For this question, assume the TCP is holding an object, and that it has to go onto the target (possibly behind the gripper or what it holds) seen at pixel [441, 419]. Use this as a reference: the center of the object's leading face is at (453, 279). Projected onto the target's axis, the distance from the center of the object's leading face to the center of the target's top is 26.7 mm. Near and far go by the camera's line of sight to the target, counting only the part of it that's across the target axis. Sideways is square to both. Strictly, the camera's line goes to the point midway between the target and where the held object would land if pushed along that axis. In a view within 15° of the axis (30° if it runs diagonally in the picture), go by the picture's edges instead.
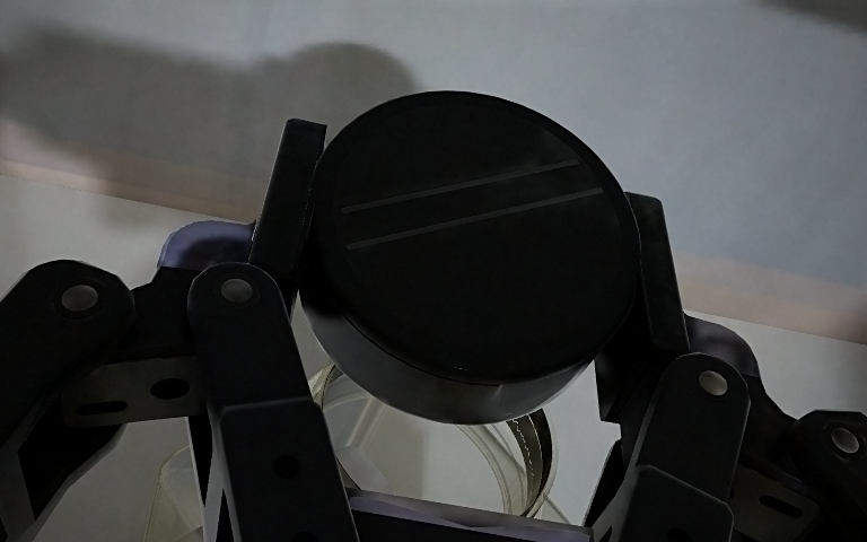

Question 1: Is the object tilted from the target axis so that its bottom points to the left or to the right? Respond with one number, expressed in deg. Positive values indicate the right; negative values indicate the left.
1.2
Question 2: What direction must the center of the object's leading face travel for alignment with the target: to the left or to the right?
right
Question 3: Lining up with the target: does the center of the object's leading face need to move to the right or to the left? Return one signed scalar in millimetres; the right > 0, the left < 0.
10
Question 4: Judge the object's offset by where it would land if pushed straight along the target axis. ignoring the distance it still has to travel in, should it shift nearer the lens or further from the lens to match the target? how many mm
nearer the lens, 7 mm
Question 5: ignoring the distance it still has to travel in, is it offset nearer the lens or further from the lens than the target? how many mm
further from the lens, 7 mm
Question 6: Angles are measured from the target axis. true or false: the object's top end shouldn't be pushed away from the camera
false
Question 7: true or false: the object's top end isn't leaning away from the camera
true
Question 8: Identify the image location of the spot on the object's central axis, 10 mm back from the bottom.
(467, 249)
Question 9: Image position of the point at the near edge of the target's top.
(389, 520)
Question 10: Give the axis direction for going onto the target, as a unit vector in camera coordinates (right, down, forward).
[-0.32, 0.66, 0.68]
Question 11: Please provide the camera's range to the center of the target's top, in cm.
17.0 cm
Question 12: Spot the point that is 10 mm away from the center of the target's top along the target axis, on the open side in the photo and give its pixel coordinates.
(458, 389)
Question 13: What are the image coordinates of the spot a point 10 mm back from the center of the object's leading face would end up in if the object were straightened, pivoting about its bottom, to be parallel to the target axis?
(473, 240)
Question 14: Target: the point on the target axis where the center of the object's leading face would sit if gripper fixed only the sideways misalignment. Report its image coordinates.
(492, 333)
